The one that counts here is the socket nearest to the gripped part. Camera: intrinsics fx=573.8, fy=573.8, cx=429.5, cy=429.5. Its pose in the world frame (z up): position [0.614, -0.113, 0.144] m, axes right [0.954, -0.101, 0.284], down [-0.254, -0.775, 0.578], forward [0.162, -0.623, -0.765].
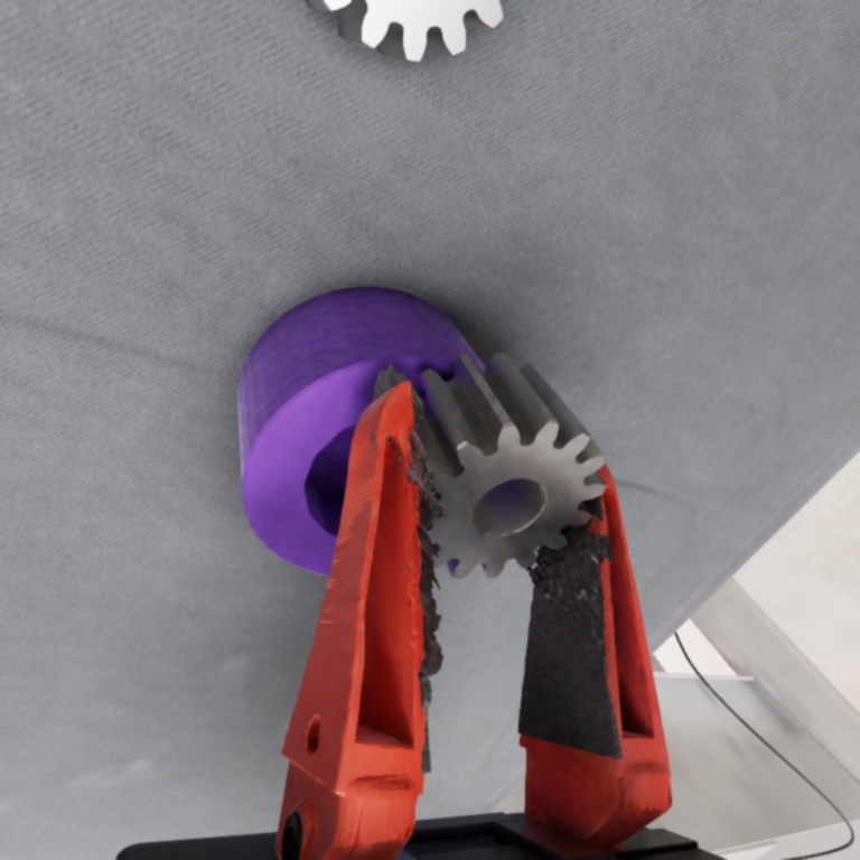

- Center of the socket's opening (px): [391, 482]

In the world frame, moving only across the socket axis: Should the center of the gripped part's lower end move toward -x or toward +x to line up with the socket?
-x
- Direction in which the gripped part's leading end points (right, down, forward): [-0.27, -0.59, 0.76]
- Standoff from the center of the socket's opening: 6.4 mm
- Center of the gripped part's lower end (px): [468, 432]

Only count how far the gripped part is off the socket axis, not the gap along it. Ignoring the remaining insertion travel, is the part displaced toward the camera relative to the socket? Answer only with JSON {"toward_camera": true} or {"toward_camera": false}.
{"toward_camera": true}

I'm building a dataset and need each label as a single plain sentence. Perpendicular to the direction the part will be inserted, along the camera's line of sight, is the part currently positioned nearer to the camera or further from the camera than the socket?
It is positioned nearer to the camera.

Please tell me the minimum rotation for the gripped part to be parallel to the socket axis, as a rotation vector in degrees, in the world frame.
[0, 1, 0]
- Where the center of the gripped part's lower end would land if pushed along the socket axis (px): [459, 416]
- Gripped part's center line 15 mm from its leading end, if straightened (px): [492, 473]

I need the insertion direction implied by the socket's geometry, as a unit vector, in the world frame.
[0.00, 0.00, -1.00]

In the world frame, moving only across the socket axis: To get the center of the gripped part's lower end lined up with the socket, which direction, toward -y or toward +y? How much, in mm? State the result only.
-y, 14.9 mm

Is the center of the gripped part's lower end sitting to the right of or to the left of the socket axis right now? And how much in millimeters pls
Right, 21.9 mm

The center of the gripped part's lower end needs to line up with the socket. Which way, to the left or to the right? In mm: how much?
Left, 21.9 mm

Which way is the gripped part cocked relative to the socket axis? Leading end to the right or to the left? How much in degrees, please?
Right, 1 degree
